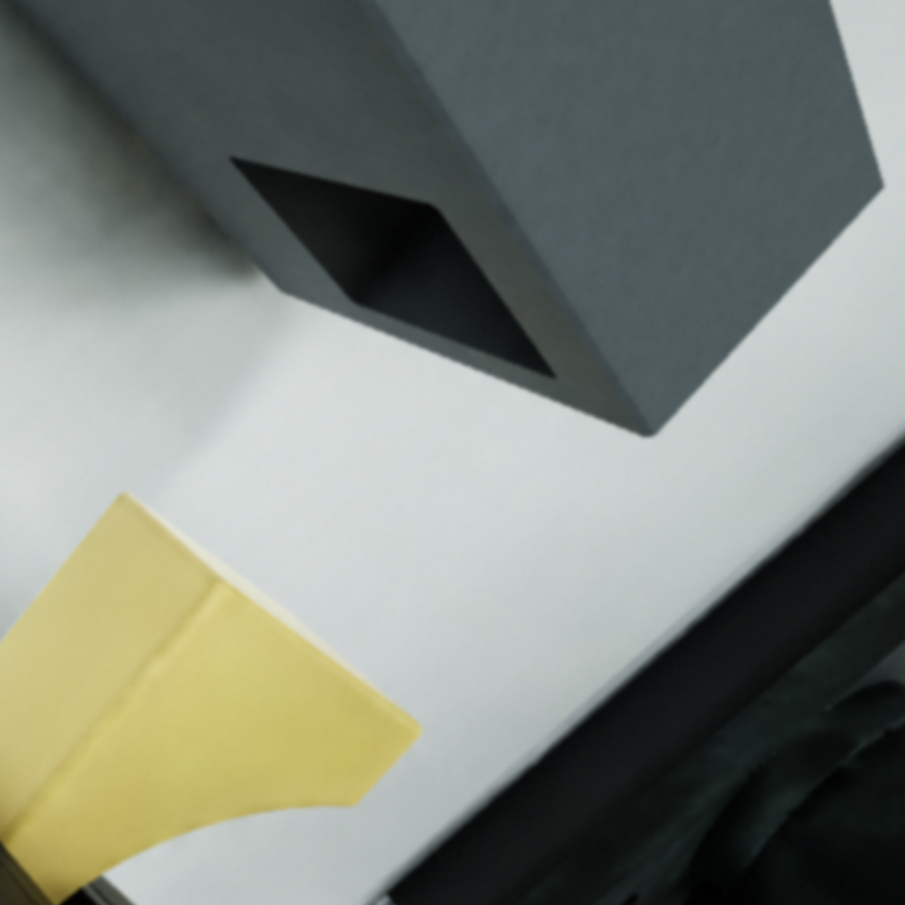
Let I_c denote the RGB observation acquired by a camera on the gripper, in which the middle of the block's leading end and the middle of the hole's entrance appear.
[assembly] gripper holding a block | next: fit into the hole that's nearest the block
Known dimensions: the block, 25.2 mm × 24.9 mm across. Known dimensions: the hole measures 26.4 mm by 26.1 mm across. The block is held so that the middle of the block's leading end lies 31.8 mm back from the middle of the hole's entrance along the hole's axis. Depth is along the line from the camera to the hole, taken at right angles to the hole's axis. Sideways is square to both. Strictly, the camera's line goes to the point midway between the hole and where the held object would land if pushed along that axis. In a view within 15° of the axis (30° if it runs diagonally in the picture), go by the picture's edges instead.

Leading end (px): (261, 597)
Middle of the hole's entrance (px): (386, 263)
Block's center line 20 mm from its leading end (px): (126, 755)
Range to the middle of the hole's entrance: 10.4 cm
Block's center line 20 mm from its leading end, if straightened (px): (124, 754)
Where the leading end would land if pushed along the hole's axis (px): (499, 323)
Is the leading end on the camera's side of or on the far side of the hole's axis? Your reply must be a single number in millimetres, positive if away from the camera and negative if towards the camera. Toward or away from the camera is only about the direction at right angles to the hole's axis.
-3
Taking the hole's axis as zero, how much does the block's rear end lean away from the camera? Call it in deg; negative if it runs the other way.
0.8
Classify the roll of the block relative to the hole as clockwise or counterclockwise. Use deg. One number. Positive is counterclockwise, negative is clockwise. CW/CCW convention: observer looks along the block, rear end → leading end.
16.6
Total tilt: 0.9°
